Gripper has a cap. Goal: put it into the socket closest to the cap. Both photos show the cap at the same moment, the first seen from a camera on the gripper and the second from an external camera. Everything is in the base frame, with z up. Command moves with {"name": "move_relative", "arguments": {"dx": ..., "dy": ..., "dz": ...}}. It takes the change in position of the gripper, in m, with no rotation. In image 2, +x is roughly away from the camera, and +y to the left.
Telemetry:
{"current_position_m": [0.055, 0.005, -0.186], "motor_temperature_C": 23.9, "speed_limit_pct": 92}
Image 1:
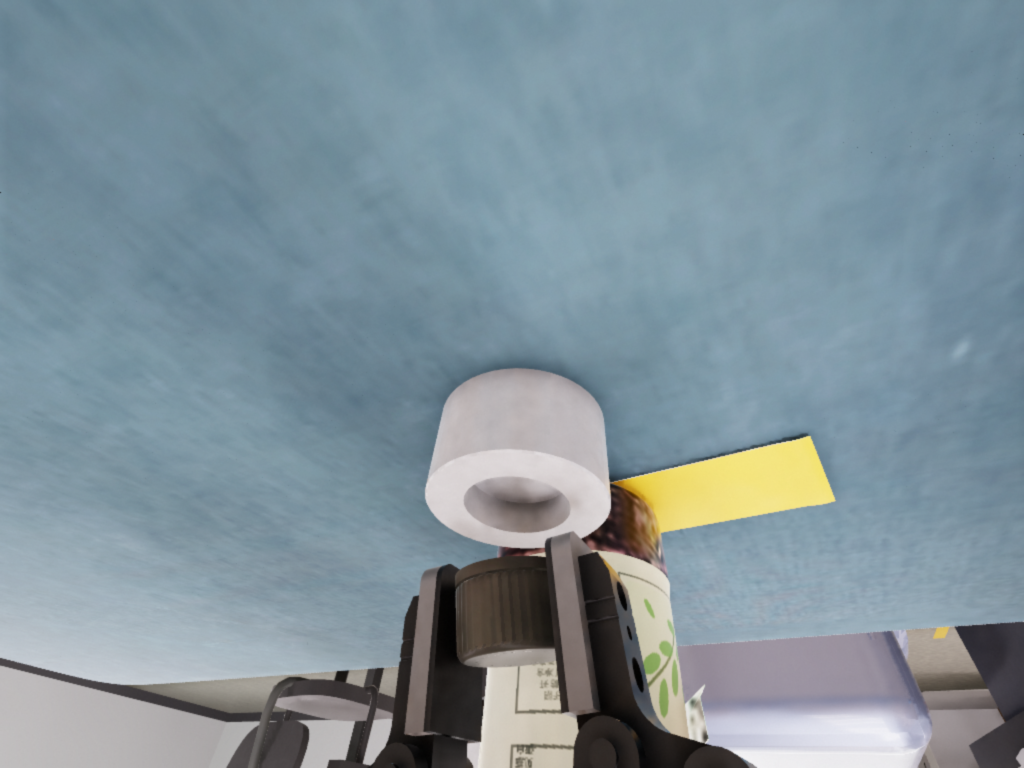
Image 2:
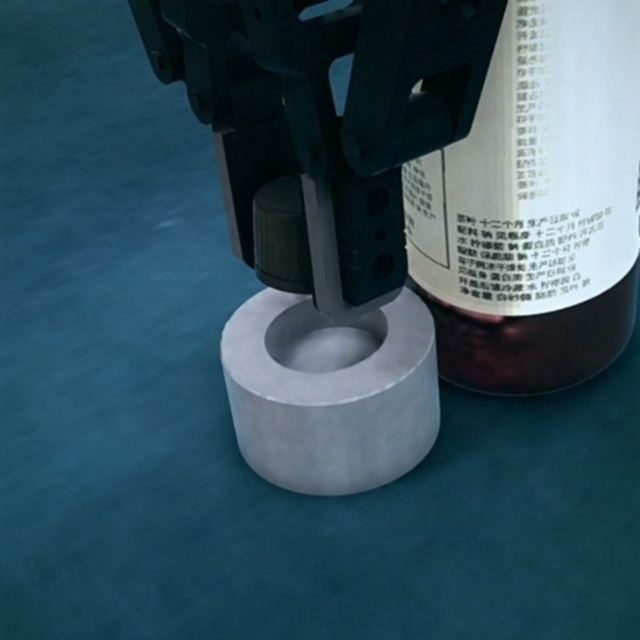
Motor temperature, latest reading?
23.9 C
